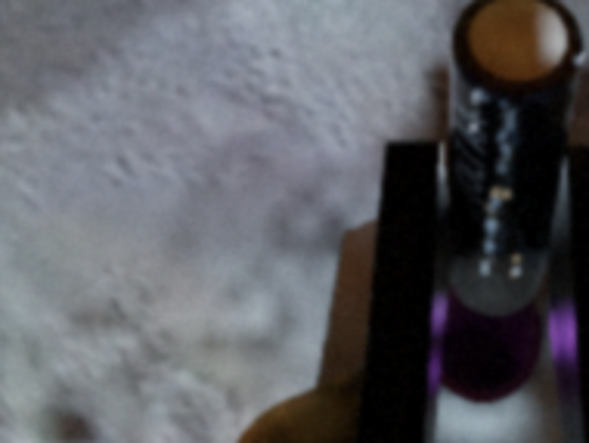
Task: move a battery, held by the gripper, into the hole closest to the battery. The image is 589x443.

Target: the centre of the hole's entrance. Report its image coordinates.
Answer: (481, 329)
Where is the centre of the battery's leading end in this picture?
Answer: (494, 267)
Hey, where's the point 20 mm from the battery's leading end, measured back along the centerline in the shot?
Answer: (507, 194)
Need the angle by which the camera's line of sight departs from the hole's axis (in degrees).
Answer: 22
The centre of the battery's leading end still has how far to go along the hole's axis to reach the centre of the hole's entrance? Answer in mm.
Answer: 16 mm
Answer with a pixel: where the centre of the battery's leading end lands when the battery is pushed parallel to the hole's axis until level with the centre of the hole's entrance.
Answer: (484, 318)
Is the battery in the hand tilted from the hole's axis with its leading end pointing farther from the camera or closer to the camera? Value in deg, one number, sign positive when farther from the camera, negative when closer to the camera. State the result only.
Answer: 1
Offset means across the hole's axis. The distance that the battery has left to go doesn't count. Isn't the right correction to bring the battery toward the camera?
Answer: Yes
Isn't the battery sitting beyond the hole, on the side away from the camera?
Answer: Yes
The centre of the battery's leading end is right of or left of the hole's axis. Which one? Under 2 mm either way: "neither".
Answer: neither
